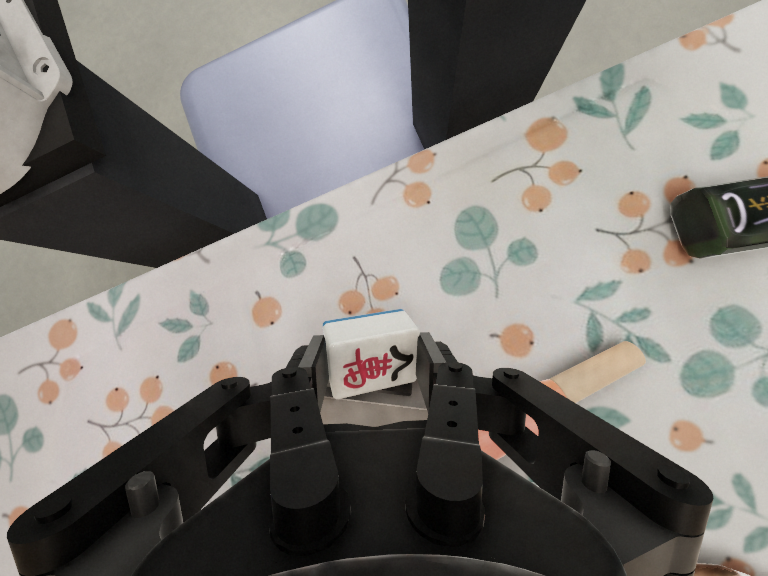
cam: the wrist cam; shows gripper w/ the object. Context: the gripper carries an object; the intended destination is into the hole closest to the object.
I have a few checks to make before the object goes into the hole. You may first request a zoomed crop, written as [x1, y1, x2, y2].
[280, 290, 440, 450]
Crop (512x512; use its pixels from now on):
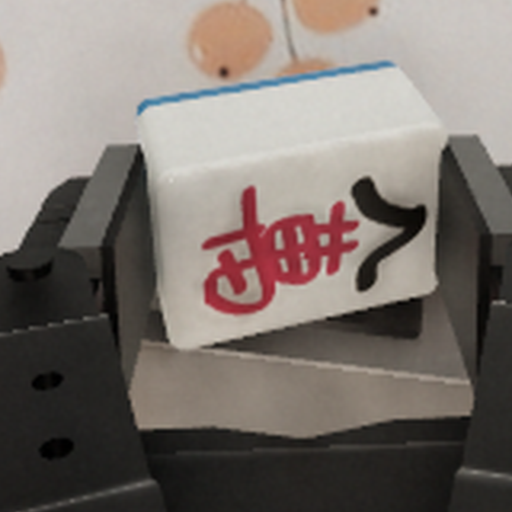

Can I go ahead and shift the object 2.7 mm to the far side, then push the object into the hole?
No. Turn the object 26 degrees clockwise, as seen from its back end. Then make that move, and guide it straight in.

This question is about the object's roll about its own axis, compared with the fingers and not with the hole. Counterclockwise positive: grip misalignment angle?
+15°

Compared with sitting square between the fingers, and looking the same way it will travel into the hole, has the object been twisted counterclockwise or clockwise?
counterclockwise

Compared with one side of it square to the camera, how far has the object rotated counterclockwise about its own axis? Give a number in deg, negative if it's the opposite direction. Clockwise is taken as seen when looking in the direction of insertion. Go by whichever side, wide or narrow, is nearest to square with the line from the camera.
15

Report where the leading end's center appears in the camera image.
[292, 279]

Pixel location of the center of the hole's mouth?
[290, 274]

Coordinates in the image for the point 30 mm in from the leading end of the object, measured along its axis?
[288, 123]

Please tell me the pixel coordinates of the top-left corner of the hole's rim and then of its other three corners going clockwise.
[179, 218], [428, 245], [420, 340], [138, 307]

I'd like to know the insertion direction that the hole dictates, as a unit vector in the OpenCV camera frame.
[-0.02, 0.91, 0.42]

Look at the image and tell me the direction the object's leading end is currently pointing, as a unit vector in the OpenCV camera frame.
[0.00, 0.90, 0.43]

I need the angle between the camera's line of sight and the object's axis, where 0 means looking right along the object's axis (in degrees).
49 degrees

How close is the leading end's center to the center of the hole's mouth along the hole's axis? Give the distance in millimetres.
1.3 mm

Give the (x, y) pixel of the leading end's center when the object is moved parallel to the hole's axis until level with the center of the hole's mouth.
[292, 285]

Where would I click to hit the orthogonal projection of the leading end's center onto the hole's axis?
[290, 268]

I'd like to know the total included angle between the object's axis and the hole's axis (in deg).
1 degree
